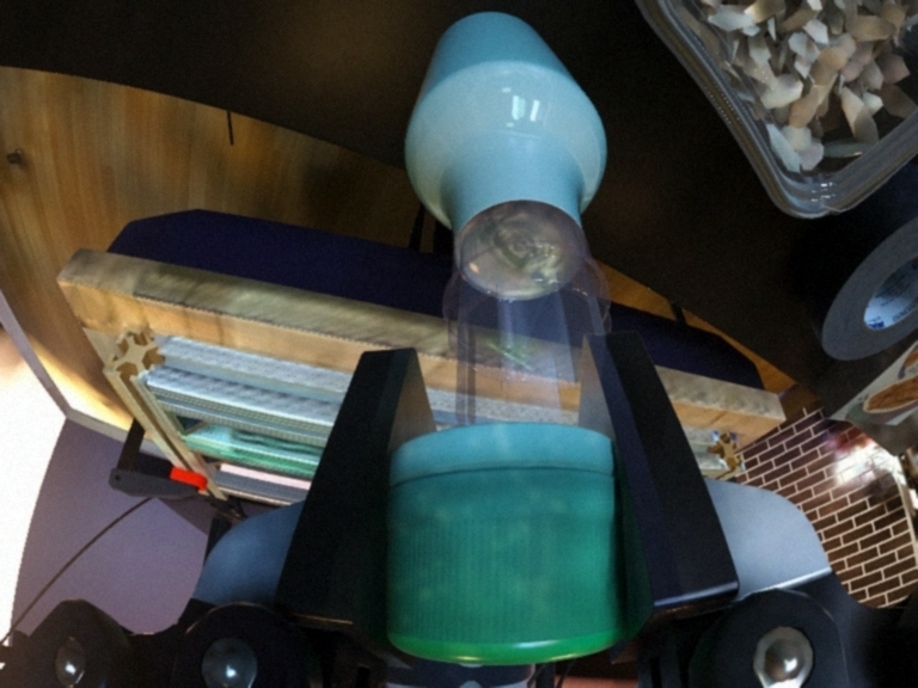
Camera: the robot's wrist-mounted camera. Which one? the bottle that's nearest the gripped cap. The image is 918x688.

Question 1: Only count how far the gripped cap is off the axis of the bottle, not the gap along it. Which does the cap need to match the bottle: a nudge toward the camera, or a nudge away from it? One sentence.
It needs a nudge away from the camera.
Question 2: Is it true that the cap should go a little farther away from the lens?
Yes
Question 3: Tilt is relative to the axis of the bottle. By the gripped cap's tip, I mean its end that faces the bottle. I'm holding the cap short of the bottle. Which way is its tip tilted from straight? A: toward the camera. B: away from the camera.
A
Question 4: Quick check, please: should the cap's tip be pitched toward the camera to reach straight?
No
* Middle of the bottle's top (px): (538,424)
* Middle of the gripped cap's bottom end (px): (504,463)
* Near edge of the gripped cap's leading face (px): (495,420)
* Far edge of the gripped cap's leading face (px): (509,489)
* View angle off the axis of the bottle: 64°
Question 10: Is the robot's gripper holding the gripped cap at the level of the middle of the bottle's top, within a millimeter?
No
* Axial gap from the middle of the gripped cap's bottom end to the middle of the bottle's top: 5.5 mm
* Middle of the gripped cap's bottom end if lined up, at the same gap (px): (541,466)
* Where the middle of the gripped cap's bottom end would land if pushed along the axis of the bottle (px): (503,420)
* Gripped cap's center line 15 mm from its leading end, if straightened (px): (506,596)
